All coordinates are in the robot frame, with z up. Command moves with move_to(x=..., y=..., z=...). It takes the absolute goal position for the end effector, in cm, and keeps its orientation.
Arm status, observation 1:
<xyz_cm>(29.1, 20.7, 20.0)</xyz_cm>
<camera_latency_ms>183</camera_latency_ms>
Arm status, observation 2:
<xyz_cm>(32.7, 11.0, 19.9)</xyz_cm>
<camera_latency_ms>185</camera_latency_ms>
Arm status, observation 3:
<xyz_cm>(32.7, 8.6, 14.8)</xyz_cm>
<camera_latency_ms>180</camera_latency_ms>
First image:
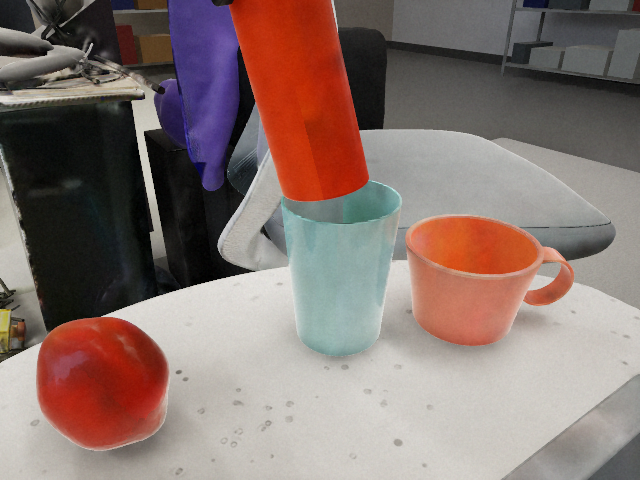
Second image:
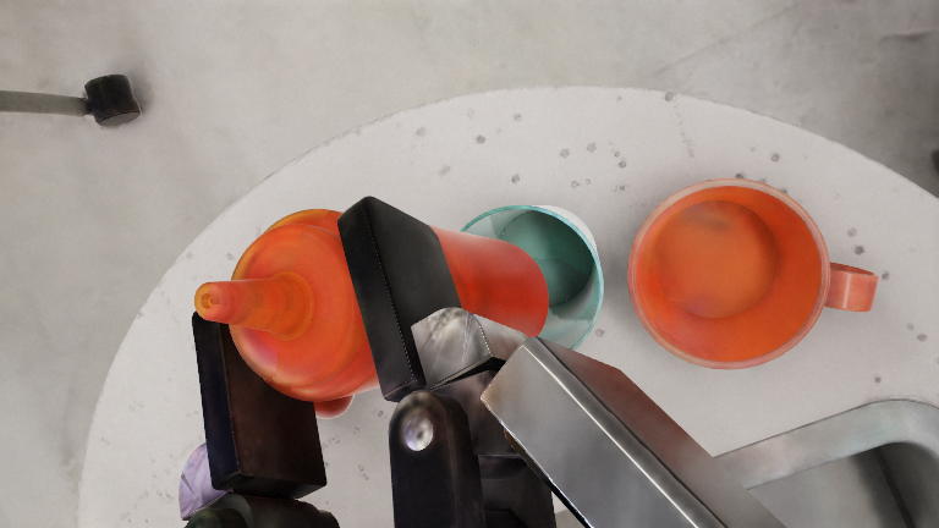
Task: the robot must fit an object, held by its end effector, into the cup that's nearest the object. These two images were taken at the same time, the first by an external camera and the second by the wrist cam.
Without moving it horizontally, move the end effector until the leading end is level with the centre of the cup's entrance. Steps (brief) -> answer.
Now at (32.7, 8.6, 14.8)
Move by (0.0, 0.0, -0.6)
x: 32.7 + 0.0 = 32.7
y: 8.6 + 0.0 = 8.6
z: 14.8 - 0.6 = 14.2
So: move_to(x=32.7, y=8.6, z=14.2)
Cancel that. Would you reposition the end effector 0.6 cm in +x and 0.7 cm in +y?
move_to(x=33.3, y=9.3, z=14.8)
